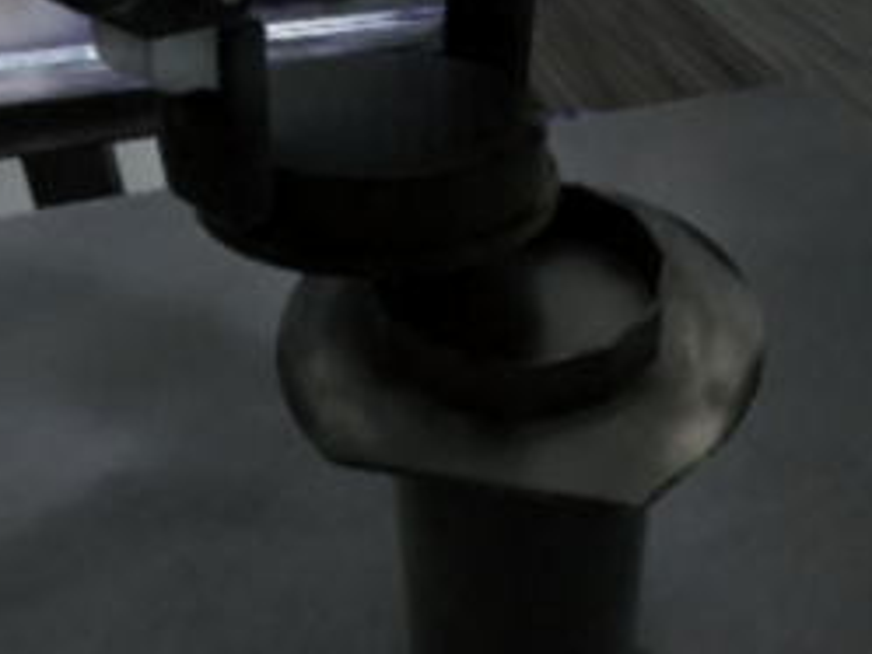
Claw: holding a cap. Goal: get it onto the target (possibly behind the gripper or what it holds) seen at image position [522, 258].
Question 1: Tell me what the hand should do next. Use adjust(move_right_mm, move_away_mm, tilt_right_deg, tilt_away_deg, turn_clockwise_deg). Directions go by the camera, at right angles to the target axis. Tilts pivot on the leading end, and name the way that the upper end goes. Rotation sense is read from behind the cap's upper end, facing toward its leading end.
adjust(28.7, -9.7, -4, -7, 0)
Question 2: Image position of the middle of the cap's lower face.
(380, 186)
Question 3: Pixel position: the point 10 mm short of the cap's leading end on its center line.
(380, 142)
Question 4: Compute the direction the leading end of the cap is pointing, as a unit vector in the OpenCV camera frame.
[-0.07, 0.92, 0.39]
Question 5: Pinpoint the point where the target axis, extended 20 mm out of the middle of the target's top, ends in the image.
(522, 180)
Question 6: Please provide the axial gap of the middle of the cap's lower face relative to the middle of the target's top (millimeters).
14
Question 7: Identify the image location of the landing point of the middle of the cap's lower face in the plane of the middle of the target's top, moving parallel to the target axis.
(385, 238)
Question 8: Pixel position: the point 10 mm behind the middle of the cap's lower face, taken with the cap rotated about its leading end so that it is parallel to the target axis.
(377, 145)
